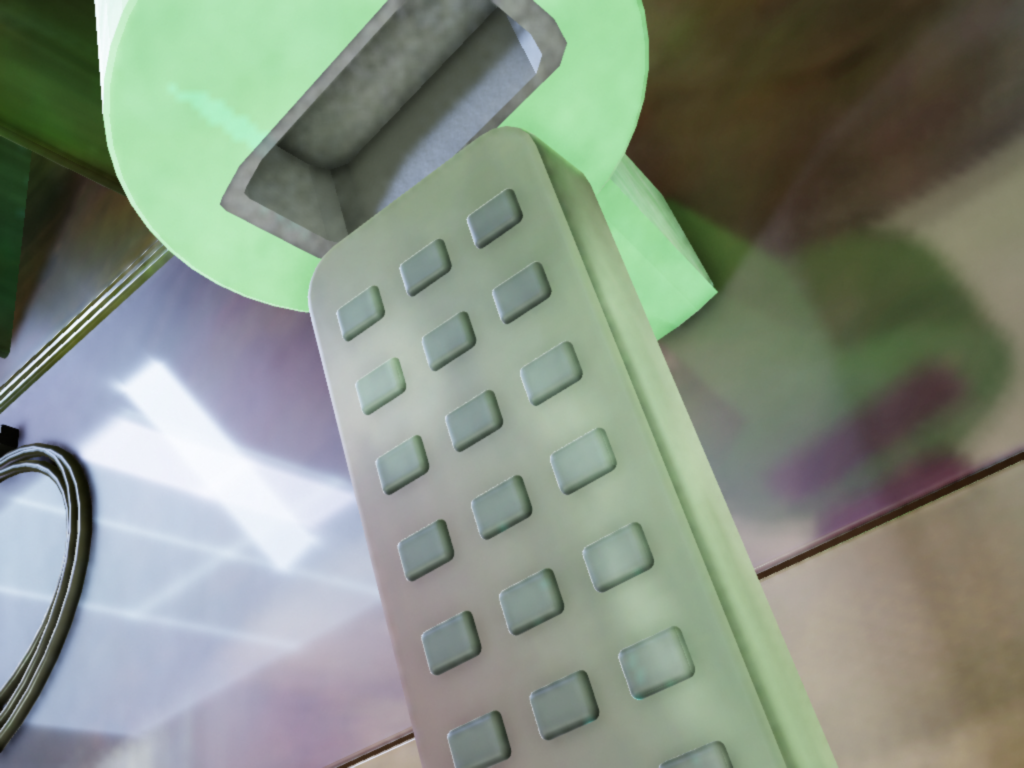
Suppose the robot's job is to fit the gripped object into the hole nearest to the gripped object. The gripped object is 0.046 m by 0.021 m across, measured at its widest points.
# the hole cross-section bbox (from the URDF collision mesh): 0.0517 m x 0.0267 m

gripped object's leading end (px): (439, 213)
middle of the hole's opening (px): (393, 123)
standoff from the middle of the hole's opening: 19.9 mm
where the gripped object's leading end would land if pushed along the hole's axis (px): (411, 137)

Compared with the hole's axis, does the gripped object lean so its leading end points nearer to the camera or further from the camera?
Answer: nearer

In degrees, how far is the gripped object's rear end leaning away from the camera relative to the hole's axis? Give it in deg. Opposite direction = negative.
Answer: 10

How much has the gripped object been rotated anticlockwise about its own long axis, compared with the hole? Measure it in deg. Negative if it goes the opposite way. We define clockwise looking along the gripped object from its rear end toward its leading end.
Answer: -4

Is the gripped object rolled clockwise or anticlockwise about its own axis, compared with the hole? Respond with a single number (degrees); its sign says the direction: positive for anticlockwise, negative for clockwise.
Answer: -4

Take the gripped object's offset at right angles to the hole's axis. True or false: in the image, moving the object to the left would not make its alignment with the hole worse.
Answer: True

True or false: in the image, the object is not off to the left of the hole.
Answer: True

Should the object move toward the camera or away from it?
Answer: toward

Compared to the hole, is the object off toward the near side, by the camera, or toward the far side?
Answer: Toward the far side, 4.1 mm.

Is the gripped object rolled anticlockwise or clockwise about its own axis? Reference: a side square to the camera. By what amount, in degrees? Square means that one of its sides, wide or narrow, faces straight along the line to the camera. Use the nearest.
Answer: 28° anticlockwise
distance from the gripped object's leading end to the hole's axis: 4.6 mm
